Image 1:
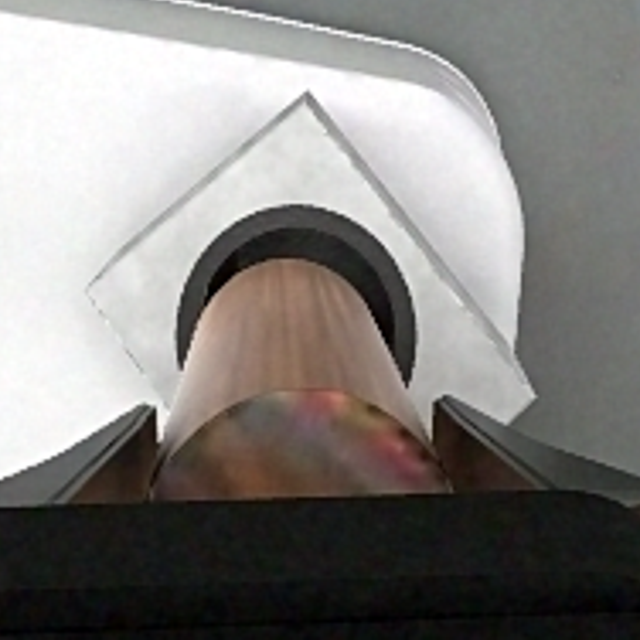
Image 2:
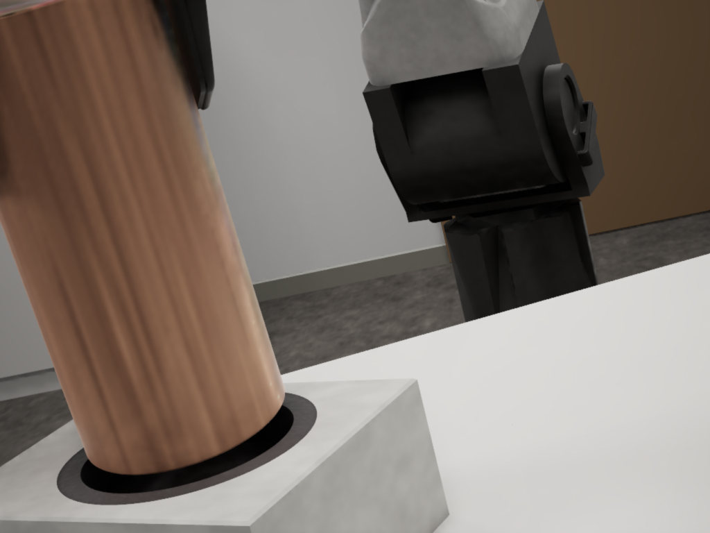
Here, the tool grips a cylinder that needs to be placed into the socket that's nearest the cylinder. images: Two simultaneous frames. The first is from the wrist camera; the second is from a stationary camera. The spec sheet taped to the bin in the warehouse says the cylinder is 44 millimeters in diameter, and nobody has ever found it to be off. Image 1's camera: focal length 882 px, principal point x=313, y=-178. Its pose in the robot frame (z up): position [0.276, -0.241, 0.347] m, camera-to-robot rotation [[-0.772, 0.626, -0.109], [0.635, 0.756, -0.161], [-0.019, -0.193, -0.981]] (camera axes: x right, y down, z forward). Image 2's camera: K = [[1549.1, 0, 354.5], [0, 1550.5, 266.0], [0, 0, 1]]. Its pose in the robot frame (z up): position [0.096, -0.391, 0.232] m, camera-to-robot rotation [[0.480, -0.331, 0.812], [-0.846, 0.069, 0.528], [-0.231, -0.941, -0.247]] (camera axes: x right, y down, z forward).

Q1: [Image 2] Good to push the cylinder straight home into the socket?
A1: Not yet. Swing the cylinder's tail end 3° right and 7° to the far side, pivoting on its leading end. Move the cylinder 1.1 mm left and 5.7 mm to the near side. Then slide it straight in.
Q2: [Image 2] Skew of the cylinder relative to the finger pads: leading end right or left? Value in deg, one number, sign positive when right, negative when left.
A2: 1
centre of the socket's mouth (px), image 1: x=295, y=333
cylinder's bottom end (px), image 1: x=286, y=365
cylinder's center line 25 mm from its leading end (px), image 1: x=288, y=401
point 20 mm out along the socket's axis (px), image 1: x=292, y=369
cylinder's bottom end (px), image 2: x=185, y=419
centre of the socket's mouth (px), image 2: x=187, y=444
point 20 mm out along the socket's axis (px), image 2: x=162, y=355
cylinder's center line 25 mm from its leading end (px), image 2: x=150, y=315
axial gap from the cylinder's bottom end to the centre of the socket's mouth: 3.4 mm
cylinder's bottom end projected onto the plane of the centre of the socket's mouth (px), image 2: x=190, y=434
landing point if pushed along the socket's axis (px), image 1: x=286, y=359
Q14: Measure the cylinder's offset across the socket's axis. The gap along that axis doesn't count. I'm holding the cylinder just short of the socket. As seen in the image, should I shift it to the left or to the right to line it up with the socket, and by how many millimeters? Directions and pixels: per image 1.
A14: To the right, 1.4 mm
